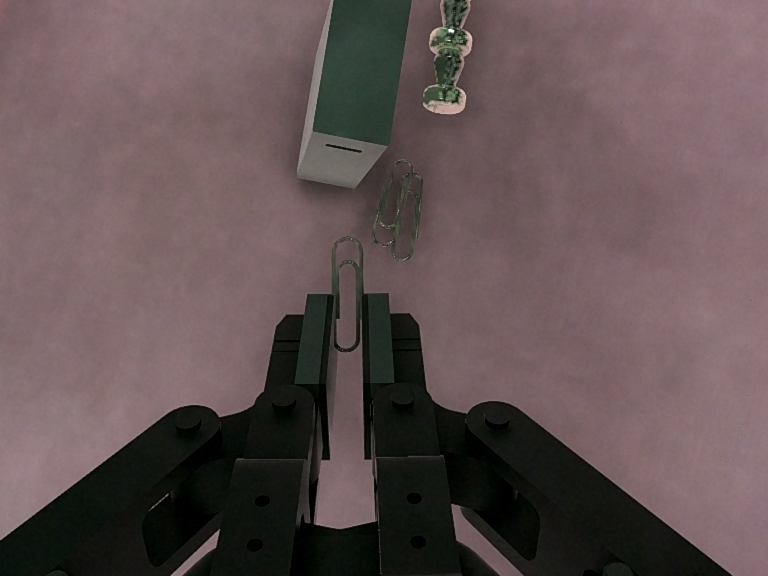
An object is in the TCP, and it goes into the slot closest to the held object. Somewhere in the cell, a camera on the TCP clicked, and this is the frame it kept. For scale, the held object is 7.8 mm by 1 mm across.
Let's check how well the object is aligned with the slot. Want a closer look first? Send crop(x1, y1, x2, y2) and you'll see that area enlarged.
crop(190, 80, 530, 420)
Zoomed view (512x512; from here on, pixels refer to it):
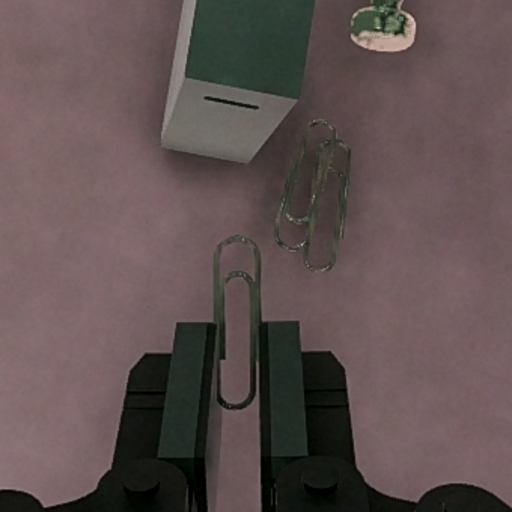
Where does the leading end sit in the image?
[236, 235]
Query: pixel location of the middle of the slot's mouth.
[231, 102]
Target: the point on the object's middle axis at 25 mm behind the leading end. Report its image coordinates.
[237, 389]
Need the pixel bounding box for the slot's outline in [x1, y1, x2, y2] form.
[203, 96, 259, 109]
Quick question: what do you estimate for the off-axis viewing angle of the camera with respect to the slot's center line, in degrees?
76°
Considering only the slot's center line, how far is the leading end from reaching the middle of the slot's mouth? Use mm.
22.6 mm
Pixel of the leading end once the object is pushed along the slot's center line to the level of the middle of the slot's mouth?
[258, 100]
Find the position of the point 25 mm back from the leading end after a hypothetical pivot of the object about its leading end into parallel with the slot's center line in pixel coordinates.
[212, 387]
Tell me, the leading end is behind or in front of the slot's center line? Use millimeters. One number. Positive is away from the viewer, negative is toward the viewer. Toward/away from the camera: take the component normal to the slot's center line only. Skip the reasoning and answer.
-4.7
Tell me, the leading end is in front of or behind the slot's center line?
In front
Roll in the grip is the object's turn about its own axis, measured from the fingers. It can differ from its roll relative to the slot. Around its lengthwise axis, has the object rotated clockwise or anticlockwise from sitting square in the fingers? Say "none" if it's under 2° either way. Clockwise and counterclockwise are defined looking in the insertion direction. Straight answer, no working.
Anticlockwise
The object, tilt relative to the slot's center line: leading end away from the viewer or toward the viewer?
Away
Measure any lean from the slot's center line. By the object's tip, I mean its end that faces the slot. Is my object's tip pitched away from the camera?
Yes.
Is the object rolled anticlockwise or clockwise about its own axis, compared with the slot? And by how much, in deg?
Anticlockwise, 15°
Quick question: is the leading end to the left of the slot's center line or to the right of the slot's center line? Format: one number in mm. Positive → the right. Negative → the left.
4.3
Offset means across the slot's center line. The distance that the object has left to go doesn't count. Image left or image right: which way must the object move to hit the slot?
Image left
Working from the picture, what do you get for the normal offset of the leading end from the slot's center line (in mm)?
6.4 mm
